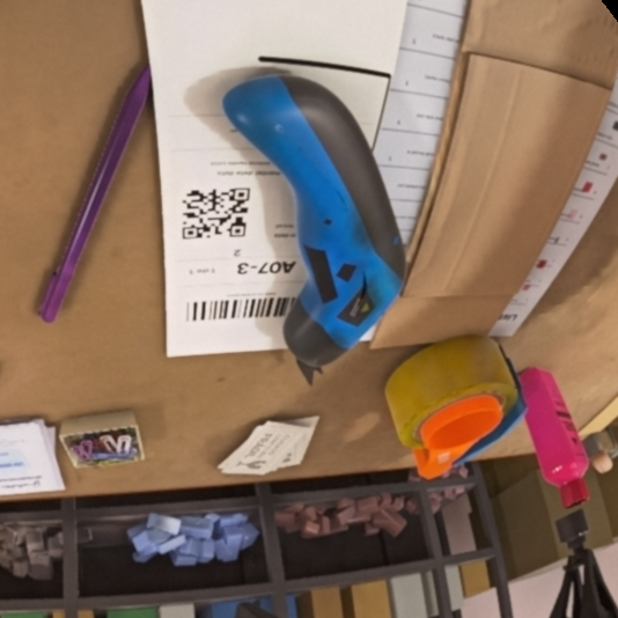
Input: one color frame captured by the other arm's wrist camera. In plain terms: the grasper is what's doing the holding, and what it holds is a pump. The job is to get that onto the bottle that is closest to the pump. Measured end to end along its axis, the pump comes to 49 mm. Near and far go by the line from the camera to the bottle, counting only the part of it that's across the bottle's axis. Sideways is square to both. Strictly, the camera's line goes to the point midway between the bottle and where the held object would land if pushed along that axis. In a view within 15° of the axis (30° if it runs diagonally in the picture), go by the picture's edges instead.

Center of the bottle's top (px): (576, 503)
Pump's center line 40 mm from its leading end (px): (580, 555)
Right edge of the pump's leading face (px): (583, 507)
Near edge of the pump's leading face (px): (568, 514)
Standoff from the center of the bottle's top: 6 mm
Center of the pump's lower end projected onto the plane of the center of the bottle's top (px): (567, 509)
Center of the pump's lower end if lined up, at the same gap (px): (578, 509)
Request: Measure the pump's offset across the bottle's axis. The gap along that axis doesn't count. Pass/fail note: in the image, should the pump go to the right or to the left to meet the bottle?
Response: To the right
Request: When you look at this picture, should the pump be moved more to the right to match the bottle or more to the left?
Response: right
